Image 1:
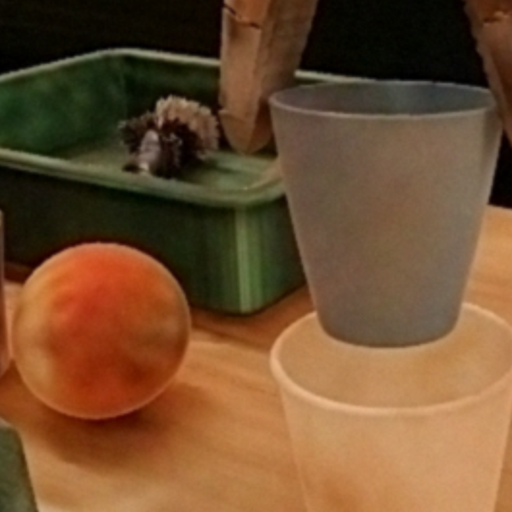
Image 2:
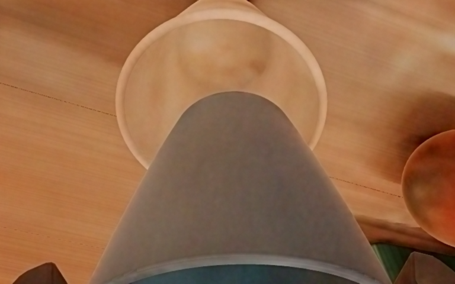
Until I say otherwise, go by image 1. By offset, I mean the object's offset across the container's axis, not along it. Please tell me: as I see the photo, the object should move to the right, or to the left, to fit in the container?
To the right

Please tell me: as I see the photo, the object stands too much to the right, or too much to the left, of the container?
Too much to the left

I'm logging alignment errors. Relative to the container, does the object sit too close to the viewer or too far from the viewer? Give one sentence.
It sits too far from the viewer.

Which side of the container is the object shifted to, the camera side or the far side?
The far side, 7.2 mm.

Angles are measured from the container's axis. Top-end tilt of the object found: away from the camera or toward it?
The top end is tilted 6° away from the camera.

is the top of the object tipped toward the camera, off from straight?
no
